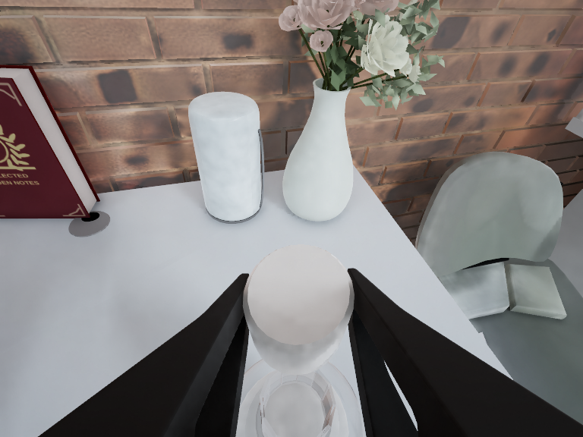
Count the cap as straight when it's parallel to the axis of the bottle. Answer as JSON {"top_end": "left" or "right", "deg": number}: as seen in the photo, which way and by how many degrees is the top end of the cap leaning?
{"top_end": "left", "deg": 2}

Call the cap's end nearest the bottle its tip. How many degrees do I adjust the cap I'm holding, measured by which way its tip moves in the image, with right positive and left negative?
-2°

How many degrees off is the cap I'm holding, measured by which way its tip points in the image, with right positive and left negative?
2°

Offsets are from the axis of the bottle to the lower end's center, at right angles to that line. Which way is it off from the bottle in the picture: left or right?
Left

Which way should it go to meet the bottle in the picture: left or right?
Right

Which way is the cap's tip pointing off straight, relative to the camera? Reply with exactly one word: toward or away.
away

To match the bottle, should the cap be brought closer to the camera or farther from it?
Closer
